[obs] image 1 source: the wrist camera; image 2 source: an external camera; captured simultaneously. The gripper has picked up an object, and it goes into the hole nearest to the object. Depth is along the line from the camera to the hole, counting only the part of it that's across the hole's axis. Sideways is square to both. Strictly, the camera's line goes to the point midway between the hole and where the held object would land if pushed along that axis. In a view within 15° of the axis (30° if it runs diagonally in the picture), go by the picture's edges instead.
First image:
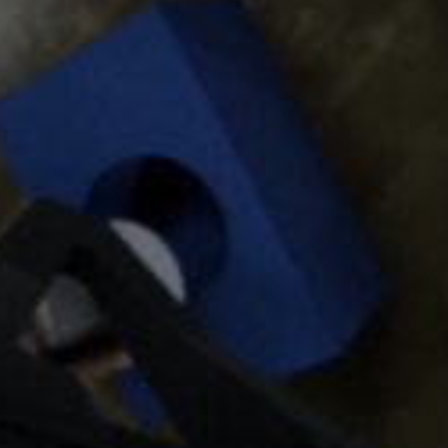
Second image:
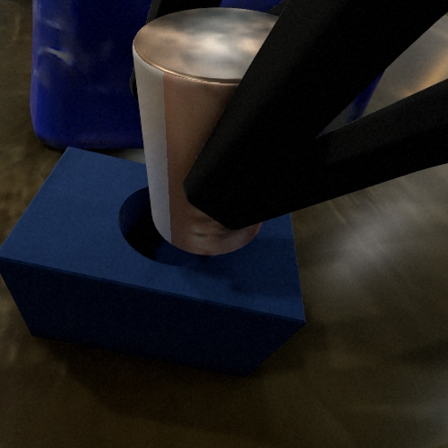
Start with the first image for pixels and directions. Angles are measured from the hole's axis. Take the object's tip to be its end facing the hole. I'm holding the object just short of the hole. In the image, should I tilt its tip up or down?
Up
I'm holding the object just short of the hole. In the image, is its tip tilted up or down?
Down
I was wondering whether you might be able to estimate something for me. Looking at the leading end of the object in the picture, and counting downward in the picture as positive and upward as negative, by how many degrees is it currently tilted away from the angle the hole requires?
+10.0°
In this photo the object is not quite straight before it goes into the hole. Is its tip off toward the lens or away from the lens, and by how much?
Toward the lens, 3.4°
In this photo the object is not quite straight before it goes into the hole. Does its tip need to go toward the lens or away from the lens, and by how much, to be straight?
Away from the lens, 3.4°
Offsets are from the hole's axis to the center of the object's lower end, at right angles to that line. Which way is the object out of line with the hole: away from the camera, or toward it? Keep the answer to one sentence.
It is out of line away from the camera.
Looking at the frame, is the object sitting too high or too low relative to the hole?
Too low
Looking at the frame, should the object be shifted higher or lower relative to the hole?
Higher
